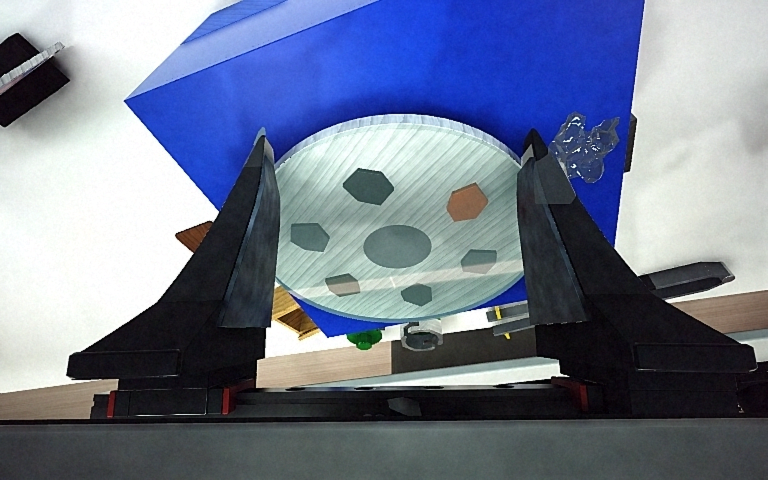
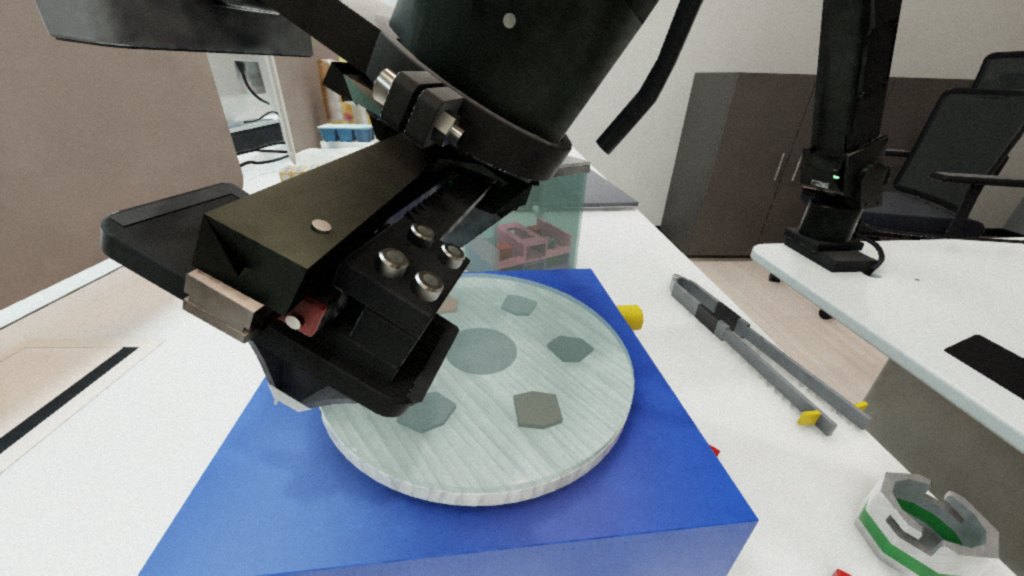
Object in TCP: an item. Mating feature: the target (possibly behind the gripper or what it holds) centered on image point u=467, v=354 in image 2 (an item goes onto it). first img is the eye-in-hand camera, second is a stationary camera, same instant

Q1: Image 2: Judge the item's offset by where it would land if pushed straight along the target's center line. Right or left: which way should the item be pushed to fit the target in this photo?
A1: It should be pushed to the left.

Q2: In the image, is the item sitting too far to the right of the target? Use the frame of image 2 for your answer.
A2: Yes

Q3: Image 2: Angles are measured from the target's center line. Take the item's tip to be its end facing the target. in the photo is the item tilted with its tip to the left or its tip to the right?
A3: left

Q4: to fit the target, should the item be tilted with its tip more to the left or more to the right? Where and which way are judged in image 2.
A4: right

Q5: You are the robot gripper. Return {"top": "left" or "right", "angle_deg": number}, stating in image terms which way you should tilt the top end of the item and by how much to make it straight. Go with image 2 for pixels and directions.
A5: {"top": "left", "angle_deg": 3}

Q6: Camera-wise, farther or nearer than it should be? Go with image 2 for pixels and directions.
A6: Nearer

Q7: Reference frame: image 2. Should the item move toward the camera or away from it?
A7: away

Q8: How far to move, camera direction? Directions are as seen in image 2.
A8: 12.5 mm away from the camera.

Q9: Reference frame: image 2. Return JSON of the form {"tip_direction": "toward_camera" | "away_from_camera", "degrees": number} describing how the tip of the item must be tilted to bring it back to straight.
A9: {"tip_direction": "toward_camera", "degrees": 2}

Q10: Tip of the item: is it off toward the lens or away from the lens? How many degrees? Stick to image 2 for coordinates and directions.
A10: Away from the lens, 2°

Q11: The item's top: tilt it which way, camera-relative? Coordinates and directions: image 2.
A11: Away from the camera.
